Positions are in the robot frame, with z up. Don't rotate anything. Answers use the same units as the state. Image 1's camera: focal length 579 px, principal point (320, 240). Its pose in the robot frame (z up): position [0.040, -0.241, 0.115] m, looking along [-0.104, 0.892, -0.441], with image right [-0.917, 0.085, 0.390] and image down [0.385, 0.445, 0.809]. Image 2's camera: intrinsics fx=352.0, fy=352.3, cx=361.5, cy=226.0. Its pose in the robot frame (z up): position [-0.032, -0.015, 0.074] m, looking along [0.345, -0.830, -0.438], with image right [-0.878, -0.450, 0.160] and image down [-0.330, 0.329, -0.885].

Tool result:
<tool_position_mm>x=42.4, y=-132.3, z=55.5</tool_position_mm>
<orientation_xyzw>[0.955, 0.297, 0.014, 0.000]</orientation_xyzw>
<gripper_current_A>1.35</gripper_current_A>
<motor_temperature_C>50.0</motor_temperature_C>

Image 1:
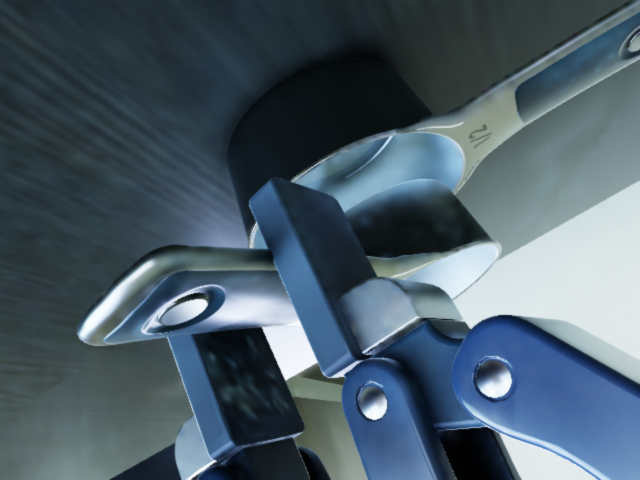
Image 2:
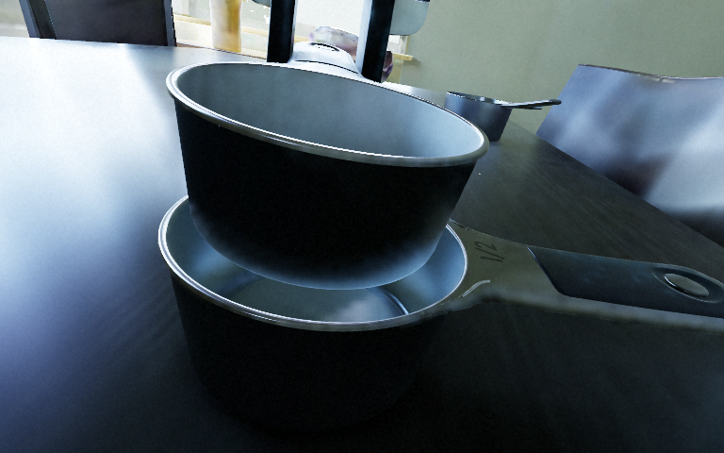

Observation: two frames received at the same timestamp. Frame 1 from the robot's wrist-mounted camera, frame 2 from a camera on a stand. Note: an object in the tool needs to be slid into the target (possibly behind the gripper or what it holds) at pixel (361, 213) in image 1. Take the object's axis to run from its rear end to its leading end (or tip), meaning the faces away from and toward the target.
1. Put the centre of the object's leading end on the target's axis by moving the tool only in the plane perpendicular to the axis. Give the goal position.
x=43.7, y=-137.5, z=55.5

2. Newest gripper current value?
1.35 A
